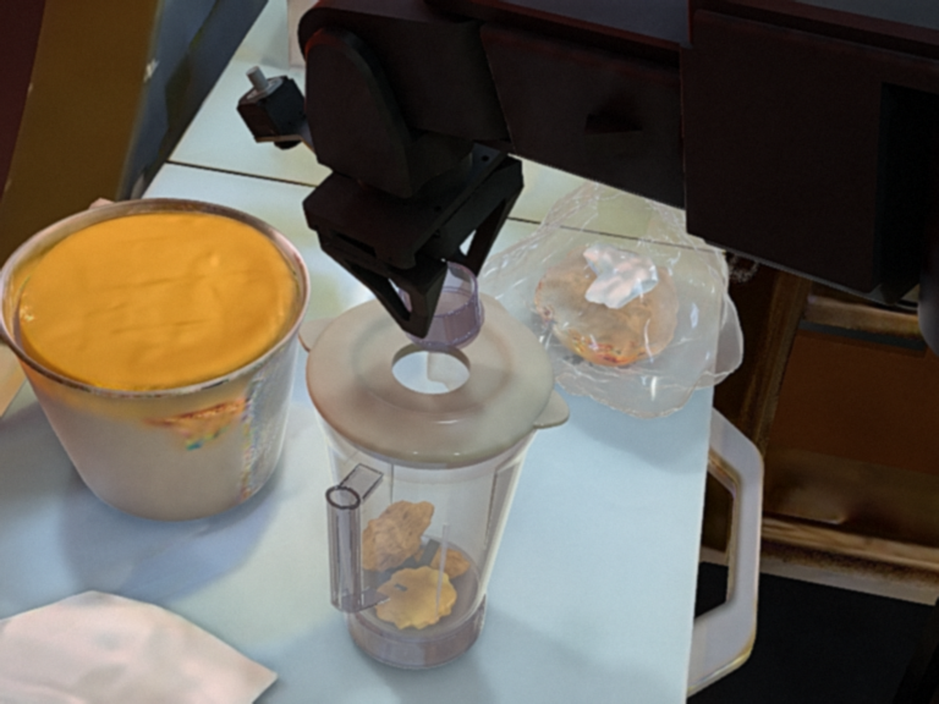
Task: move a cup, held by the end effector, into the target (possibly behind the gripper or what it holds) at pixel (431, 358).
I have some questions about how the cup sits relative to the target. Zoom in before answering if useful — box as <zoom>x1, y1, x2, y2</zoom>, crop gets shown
<zoom>270, 210, 560, 500</zoom>
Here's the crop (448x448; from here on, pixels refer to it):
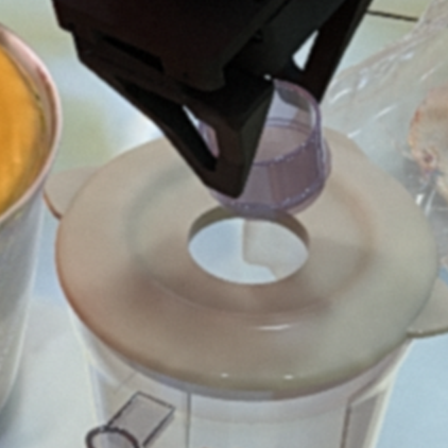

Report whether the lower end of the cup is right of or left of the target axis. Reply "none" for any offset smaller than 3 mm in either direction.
right

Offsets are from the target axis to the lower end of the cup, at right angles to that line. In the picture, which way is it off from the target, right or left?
right
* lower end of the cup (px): [269, 181]
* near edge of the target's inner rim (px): [243, 315]

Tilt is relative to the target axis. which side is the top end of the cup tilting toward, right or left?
left

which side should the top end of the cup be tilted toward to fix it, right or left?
right
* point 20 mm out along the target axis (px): [253, 186]
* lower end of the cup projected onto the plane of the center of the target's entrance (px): [265, 227]
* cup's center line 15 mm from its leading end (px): [264, 150]
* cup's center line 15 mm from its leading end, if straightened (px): [271, 148]
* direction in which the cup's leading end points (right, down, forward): [0.11, 0.69, 0.71]
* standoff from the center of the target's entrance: 21.8 mm
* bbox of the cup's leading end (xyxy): [213, 141, 325, 222]

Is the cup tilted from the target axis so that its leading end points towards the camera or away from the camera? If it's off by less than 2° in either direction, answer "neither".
away

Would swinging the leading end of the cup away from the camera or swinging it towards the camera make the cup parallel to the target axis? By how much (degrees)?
5° towards
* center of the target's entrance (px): [250, 228]
